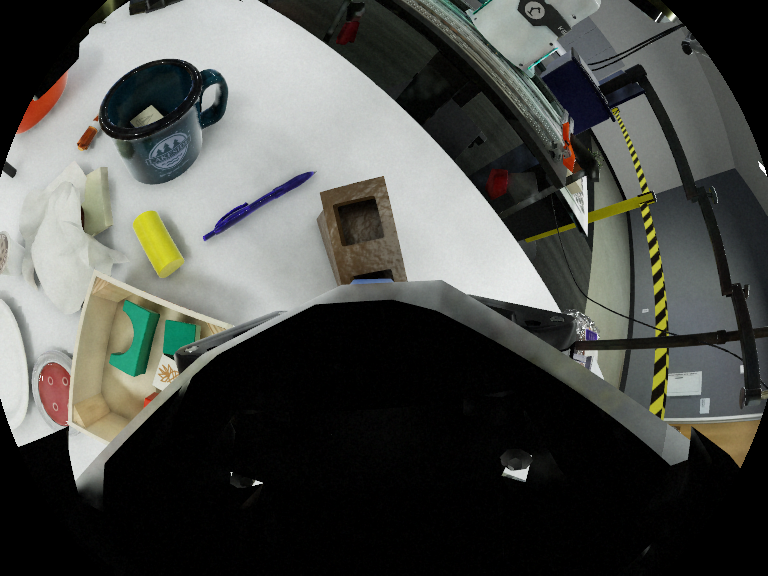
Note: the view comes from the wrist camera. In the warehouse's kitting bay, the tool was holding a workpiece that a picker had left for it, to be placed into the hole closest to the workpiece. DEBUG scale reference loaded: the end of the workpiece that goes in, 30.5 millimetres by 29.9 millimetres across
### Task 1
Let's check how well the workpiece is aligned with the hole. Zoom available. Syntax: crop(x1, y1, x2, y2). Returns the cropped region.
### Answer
crop(320, 240, 420, 340)
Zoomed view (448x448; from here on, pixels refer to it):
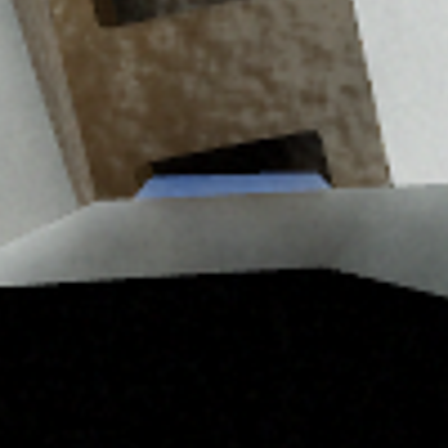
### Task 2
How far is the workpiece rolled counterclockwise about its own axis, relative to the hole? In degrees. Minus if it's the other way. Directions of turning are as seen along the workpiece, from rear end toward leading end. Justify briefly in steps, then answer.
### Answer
Across its leading end, its midline runs from (150, 267) to (327, 259)
Matched to the hole, that would run from (152, 283) to (325, 243)
So it's rolled about 10° clockwise
=> -10
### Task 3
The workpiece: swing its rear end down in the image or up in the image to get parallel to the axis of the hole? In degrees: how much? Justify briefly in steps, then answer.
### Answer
Leading end at (238, 263)
10 mm back along its center line: (238, 272)
If it were straight, that would be at (233, 278)
The difference has a component of 5.6 px up in the image
At about 6.04 px/mm, that's 5.6 / 6.04 = 0.9 mm
Its rear end leans asin(0.9 / 10) = 5° that way, so its leading end points down in the image
=> 5° down
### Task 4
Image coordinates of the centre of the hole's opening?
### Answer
(247, 239)
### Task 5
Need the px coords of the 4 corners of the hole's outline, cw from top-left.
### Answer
(132, 165), (320, 124), (362, 311), (178, 349)
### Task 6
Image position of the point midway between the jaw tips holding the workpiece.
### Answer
(240, 298)
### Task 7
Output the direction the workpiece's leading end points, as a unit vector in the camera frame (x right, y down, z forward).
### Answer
[-0.03, -0.10, 0.99]
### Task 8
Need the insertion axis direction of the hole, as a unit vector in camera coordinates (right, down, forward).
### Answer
[0.05, -0.20, 0.98]
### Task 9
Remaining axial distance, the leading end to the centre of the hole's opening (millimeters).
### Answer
Can't tell exactly from nearly end-on: probably 0 to 20 mm. A look from the side would help.
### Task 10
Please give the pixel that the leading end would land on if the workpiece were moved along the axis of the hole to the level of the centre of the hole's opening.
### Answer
(244, 248)
